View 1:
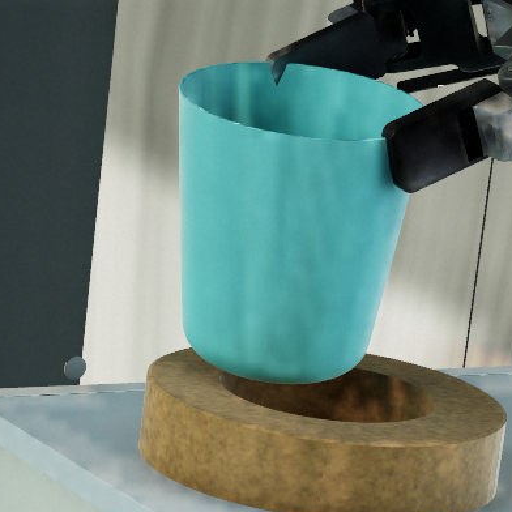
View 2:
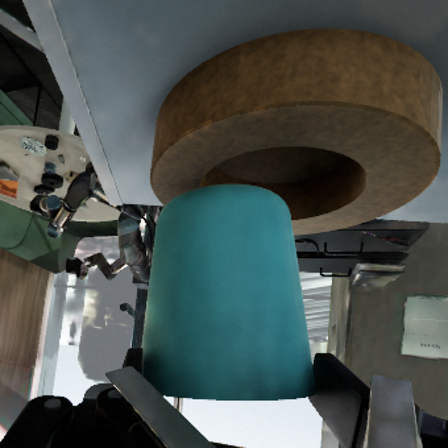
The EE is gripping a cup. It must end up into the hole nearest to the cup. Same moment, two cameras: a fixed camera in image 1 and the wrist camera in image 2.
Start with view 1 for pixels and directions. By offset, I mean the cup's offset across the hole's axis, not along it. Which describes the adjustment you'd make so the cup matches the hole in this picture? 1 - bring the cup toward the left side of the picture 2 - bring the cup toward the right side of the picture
2
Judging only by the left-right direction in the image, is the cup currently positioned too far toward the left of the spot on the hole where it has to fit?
Yes
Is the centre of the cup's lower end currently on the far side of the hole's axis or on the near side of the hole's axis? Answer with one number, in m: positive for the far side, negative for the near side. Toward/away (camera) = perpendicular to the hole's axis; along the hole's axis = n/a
0.0157
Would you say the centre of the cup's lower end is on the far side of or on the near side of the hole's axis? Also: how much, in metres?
0.0157 m to the far side
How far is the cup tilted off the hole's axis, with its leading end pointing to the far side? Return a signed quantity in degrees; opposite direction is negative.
7
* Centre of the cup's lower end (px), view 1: x=272, y=358
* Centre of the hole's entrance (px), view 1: x=327, y=390
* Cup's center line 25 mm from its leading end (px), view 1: x=281, y=283
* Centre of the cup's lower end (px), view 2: x=221, y=202
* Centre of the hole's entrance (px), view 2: x=277, y=191
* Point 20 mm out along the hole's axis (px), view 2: x=274, y=235
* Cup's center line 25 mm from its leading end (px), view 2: x=221, y=257
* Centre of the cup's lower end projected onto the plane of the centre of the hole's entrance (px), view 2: x=221, y=194
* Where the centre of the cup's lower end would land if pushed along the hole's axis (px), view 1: x=271, y=370
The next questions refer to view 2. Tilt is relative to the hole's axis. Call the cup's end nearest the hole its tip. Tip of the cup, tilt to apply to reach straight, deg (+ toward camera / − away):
-5°
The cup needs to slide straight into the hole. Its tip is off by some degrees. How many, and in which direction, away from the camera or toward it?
5 degrees, toward the camera.
